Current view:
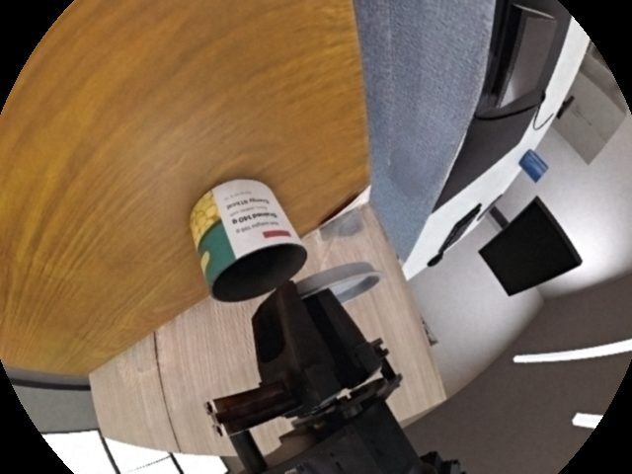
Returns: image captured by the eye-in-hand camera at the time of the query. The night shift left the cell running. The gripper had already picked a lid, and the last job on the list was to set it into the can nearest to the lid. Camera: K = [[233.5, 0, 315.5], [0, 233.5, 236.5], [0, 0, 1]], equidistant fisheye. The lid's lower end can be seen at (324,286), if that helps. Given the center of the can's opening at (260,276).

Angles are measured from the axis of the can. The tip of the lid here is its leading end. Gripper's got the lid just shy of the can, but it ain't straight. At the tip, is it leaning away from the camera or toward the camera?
Toward
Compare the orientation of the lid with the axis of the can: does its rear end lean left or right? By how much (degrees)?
left, 10 degrees
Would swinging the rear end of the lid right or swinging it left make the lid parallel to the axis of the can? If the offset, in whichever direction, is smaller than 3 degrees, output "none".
right
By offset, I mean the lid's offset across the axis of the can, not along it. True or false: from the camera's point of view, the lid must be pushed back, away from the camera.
True
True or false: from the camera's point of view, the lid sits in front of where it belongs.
True
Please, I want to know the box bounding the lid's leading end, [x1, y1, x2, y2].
[273, 261, 372, 306]
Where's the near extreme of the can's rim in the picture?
(243,256)
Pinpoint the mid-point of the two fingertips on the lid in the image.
(287,295)
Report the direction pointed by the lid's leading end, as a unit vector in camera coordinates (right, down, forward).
[-0.33, -0.84, 0.43]
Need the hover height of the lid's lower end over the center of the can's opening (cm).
2.49 cm
